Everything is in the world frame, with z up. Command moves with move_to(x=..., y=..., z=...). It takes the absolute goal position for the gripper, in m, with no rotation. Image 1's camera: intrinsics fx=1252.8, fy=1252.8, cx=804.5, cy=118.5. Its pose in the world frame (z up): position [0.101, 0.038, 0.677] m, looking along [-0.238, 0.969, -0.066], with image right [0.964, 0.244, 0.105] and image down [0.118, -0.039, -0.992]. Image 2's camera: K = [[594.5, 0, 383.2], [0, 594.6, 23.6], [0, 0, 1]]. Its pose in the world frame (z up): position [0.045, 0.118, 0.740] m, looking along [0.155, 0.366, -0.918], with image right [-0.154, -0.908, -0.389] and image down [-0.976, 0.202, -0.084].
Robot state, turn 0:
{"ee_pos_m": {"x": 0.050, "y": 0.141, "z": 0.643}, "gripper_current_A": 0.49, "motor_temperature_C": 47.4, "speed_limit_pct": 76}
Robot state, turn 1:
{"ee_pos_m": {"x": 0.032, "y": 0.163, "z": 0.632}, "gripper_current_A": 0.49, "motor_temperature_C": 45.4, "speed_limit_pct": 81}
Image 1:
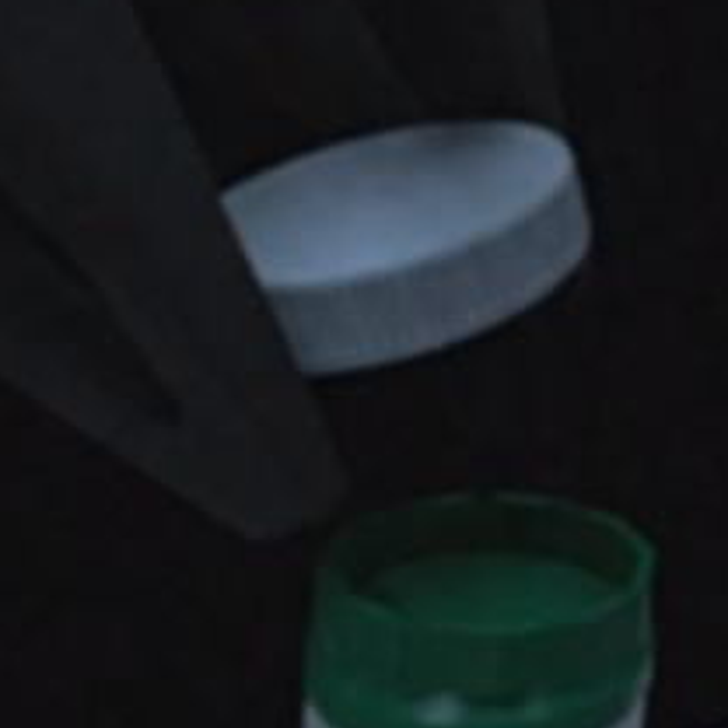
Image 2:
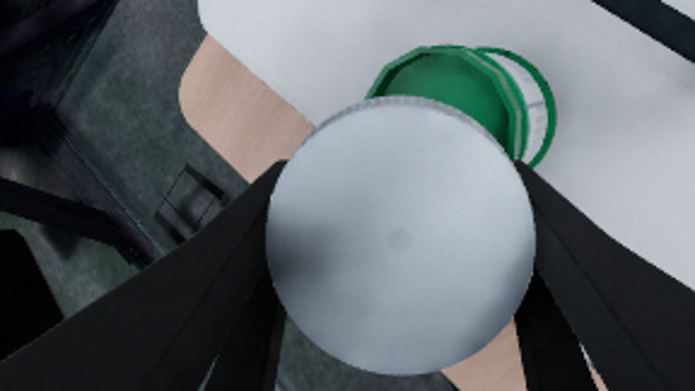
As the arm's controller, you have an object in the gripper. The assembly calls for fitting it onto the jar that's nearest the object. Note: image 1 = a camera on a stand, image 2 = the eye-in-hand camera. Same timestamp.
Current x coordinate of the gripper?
0.032

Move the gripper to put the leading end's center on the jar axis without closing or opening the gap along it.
move_to(x=0.045, y=0.164, z=0.632)
